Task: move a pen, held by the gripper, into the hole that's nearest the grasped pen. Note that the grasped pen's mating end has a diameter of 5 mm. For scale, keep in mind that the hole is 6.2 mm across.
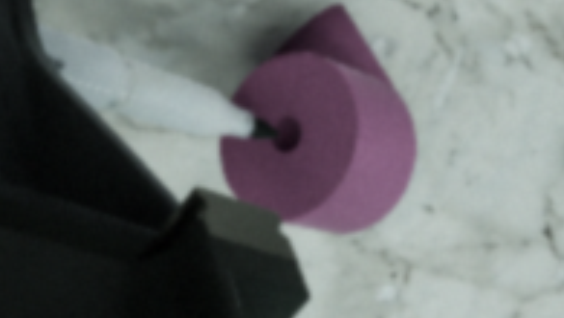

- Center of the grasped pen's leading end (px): (276, 134)
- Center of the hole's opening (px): (286, 134)
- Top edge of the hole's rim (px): (291, 117)
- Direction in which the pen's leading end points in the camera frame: [0.70, 0.34, 0.63]
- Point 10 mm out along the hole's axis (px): (253, 124)
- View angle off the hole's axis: 36.2 deg
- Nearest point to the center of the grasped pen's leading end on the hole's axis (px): (277, 132)
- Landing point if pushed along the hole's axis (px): (285, 137)
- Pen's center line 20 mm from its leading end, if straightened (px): (205, 113)

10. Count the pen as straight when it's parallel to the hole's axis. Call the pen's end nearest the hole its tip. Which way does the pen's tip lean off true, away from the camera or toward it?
Toward

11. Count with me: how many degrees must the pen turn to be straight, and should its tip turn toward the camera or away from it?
14.3 degrees, away from the camera.
